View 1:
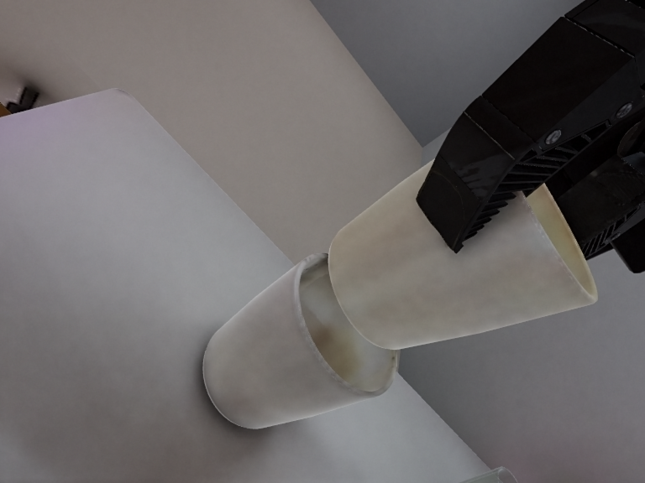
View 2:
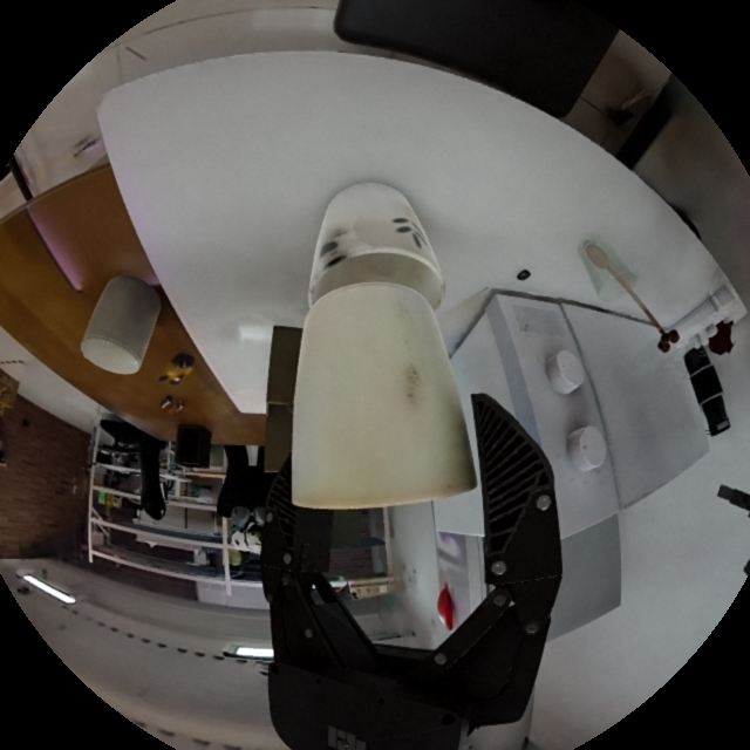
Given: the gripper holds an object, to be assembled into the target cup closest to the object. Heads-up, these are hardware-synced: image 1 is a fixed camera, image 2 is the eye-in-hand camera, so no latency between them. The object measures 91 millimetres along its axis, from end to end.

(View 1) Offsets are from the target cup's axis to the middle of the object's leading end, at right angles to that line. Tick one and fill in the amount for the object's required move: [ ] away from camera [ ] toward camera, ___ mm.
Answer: Toward camera, 2.4 mm
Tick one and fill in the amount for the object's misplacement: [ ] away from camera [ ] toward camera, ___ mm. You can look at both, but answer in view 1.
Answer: Away from camera, 2.4 mm
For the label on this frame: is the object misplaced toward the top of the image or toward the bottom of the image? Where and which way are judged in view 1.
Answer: Top
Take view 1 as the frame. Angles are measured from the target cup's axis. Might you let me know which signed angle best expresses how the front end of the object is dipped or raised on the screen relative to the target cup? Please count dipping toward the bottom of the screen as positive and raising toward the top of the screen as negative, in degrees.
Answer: -4°
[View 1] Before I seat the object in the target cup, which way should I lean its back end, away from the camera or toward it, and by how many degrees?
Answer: Away from the camera, by 4 degrees.
